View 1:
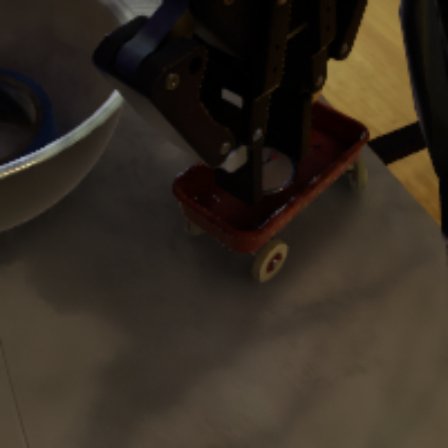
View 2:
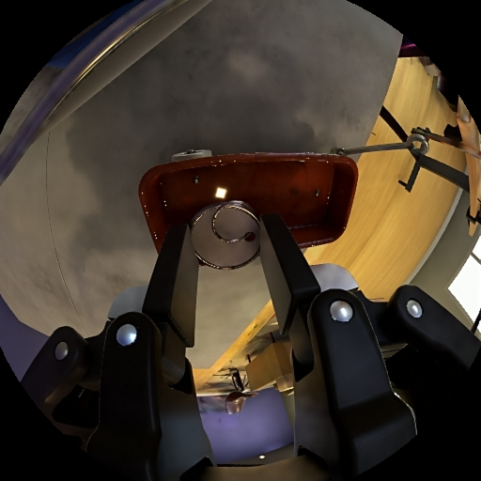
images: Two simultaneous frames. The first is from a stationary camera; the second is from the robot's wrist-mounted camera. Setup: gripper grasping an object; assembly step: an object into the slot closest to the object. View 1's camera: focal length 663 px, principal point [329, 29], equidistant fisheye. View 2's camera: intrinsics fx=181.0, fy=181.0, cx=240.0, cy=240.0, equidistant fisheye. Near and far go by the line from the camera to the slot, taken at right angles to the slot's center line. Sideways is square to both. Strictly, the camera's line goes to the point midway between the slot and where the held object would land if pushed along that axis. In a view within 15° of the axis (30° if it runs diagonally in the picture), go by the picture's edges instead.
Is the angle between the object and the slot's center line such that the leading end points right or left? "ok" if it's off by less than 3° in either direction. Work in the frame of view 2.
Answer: Right
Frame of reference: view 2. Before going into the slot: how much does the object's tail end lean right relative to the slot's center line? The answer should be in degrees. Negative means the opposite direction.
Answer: -5
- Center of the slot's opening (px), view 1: [277, 156]
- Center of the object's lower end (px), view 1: [262, 170]
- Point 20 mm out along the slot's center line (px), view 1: [280, 123]
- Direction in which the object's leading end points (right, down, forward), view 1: [-0.05, 0.83, 0.56]
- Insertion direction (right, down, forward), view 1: [-0.11, 0.86, 0.49]
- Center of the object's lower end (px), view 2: [228, 236]
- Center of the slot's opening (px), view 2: [266, 212]
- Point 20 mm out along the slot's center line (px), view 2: [285, 238]
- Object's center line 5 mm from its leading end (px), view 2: [229, 243]
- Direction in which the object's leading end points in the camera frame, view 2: [-0.10, -0.57, 0.82]
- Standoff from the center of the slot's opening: 0.0064 m
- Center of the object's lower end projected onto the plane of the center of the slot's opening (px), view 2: [226, 227]
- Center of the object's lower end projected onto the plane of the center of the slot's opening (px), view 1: [261, 180]
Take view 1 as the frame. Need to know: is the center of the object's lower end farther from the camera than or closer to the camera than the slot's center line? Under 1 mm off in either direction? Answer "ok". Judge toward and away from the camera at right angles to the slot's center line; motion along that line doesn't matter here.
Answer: Closer
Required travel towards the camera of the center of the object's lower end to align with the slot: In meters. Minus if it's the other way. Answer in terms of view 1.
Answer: -0.0172
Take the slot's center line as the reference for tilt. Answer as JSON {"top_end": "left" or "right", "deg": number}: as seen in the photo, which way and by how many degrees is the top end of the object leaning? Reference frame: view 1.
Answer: {"top_end": "left", "deg": 4}
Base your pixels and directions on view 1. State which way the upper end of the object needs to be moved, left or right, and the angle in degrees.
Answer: Right, 4 degrees
